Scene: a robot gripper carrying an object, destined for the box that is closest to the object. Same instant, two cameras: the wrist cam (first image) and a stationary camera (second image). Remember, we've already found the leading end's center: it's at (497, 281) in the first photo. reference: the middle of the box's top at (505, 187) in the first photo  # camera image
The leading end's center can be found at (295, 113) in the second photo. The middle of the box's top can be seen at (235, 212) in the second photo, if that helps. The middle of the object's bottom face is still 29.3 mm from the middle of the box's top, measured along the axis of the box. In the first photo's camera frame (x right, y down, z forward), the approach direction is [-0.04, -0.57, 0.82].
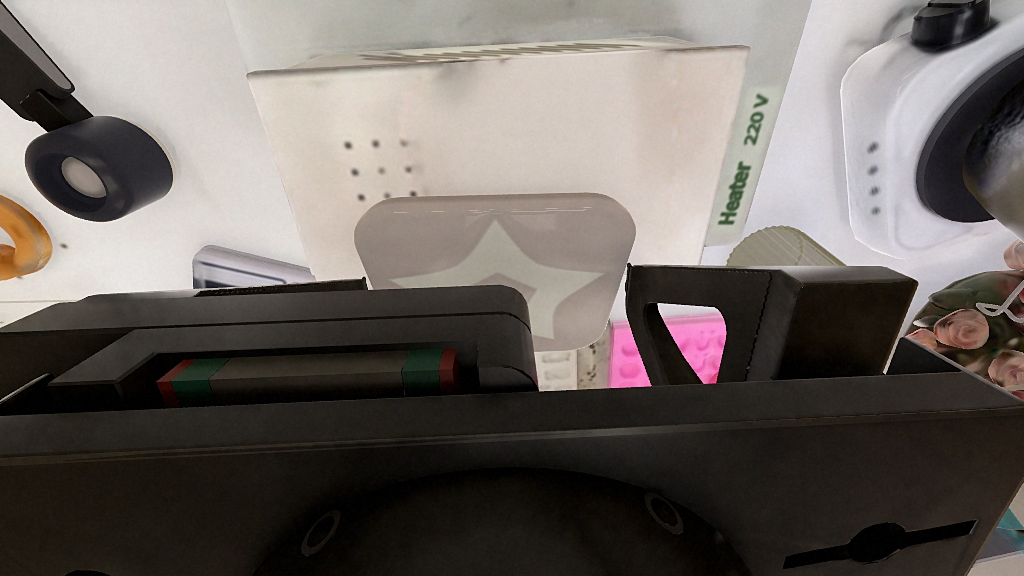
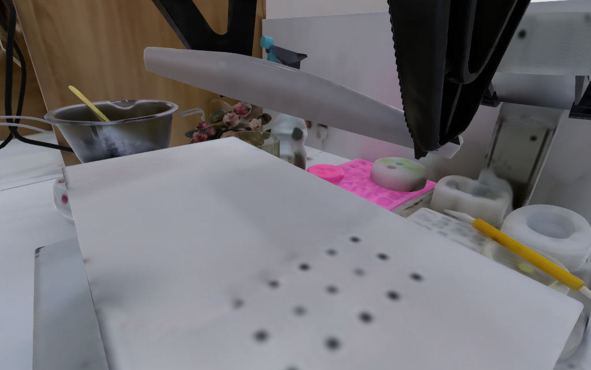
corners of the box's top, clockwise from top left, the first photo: (240, 71), (755, 45), (699, 271), (319, 293)
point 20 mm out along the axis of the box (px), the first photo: (507, 210)
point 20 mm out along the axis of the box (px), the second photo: (230, 152)
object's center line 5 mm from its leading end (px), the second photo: (300, 97)
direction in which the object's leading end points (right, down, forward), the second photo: [-0.27, 0.93, 0.24]
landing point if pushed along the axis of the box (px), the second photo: (294, 199)
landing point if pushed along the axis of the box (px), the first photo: (496, 238)
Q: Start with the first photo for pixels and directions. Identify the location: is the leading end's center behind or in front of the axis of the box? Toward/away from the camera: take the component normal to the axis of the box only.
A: behind
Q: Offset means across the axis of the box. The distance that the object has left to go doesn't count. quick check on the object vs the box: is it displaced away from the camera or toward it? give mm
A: away from the camera, 20.5 mm
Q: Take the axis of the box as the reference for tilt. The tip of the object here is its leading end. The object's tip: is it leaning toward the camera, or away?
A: toward
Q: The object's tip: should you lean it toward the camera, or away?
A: away
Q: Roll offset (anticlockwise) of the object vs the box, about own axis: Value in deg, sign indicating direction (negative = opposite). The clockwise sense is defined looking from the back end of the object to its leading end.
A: -2
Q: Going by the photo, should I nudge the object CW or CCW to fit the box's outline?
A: Nudge it 2° CCW.
